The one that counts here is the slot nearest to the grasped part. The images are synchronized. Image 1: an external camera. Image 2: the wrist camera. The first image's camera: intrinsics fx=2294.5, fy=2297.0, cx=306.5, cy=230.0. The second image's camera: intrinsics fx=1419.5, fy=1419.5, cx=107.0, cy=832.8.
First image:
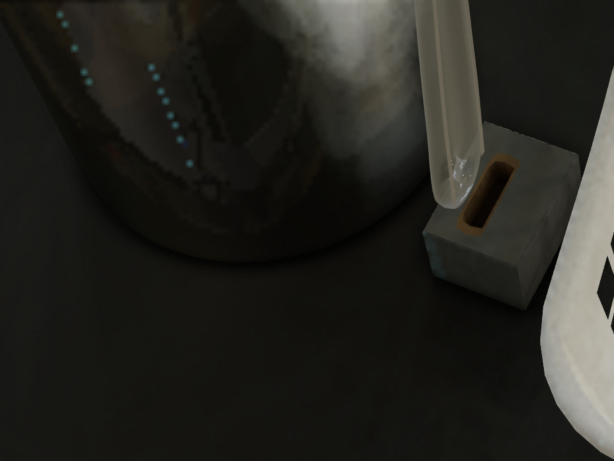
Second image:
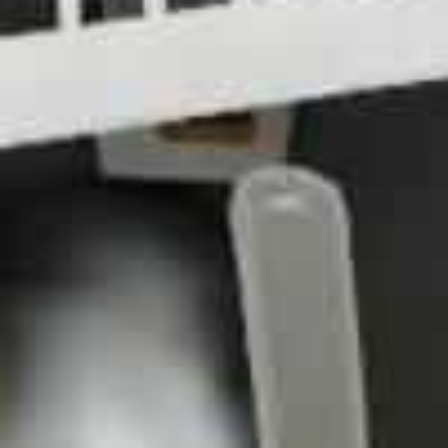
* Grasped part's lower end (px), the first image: (460, 194)
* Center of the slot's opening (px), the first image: (487, 193)
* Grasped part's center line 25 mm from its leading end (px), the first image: (455, 142)
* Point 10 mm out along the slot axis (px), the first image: (484, 176)
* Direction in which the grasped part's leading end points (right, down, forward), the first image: [0.11, 0.56, 0.82]
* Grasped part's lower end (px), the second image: (282, 175)
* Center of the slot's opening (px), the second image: (207, 127)
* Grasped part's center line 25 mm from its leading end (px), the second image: (289, 232)
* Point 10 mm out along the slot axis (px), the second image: (212, 148)
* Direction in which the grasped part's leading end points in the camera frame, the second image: [0.02, -0.76, 0.64]
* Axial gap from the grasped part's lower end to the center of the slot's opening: 21.9 mm
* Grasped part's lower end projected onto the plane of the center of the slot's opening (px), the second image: (268, 127)
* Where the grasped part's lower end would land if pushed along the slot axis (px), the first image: (469, 232)
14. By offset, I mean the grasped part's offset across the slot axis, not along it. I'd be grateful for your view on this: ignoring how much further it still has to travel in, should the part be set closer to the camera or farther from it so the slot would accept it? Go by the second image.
closer
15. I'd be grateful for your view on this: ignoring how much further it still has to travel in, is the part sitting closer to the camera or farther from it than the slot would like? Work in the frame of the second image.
farther
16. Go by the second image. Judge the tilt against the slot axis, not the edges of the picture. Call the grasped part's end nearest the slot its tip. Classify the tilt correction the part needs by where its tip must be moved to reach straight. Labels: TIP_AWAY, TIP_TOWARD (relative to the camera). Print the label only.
TIP_TOWARD
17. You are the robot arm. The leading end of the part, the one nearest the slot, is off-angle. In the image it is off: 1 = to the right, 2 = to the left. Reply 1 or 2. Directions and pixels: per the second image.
1
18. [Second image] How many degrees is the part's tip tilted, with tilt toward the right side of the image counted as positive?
4°
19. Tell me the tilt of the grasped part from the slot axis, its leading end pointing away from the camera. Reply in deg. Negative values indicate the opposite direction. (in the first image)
-4
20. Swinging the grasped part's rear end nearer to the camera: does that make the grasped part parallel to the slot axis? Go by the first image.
Yes
